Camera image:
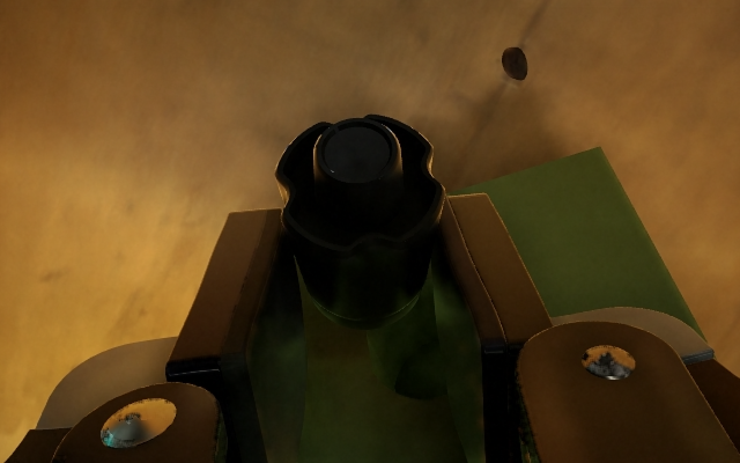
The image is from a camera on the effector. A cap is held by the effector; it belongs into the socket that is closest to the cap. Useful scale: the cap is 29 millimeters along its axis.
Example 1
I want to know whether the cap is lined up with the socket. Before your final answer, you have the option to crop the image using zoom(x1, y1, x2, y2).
zoom(240, 63, 640, 463)
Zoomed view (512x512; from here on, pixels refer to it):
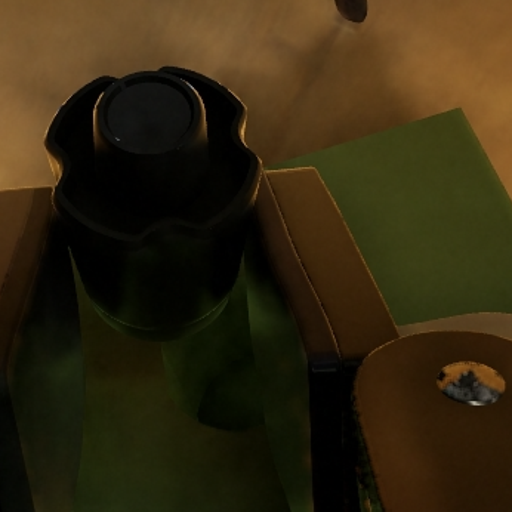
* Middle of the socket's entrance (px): [247, 347]
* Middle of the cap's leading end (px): [159, 275]
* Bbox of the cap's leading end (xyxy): [85, 211, 233, 343]
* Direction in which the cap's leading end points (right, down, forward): [0.03, 0.51, 0.86]
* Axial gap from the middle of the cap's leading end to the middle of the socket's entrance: 13.4 mm
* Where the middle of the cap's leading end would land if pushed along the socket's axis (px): [191, 341]
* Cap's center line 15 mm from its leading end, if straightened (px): [116, 183]
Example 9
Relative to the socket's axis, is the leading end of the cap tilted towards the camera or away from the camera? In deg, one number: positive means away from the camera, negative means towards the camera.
+13.5
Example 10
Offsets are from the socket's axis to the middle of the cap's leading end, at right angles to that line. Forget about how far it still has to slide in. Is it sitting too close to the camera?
No
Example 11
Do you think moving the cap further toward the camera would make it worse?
No
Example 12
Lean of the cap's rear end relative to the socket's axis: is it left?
No
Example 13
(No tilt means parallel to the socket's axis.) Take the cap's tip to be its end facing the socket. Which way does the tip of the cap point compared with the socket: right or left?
Left
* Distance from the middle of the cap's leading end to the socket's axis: 6.8 mm
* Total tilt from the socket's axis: 17.0 deg
